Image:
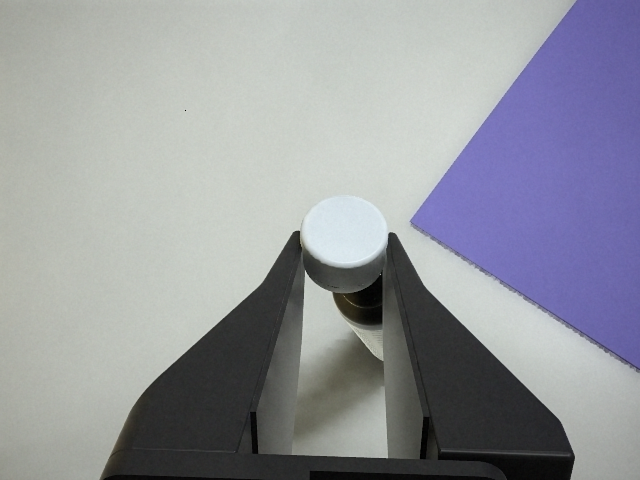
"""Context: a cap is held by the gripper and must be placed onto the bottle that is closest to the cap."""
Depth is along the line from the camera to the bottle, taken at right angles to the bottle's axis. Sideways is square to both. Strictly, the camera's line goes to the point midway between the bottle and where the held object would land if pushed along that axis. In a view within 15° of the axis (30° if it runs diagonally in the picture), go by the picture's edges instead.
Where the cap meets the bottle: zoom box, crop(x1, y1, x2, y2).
crop(300, 180, 450, 330)
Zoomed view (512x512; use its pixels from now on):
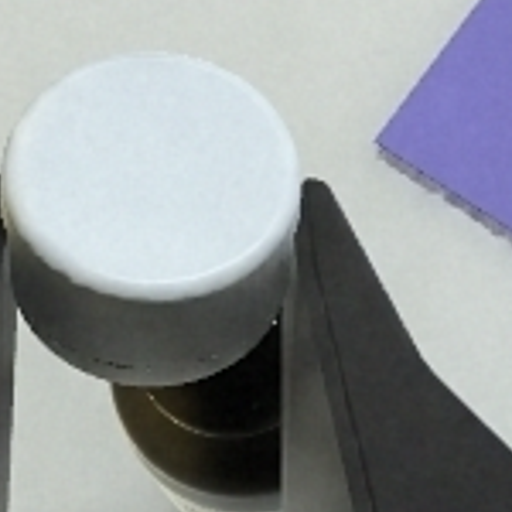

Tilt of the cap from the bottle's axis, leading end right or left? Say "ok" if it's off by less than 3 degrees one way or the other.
Left

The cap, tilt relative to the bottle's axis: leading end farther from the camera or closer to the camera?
Closer

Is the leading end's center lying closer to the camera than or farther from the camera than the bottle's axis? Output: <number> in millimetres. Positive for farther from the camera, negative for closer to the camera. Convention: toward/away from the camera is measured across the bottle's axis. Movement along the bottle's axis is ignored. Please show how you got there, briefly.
Leading end at (148, 265), bottle at (222, 326)
Gap along the axis ≈ 13.2 mm
Pushed straight on, it lands at (182, 319)
Its miss has a component of 26.1 px farther from the camera
Scale that way ≈ 11.66 px/mm
Offset = 26.1 / 11.66 = 2.2 mm
Answer: 2.2
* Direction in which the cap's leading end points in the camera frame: [0.02, 0.54, 0.84]
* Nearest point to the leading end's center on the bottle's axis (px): (191, 271)
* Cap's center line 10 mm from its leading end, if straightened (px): (119, 218)
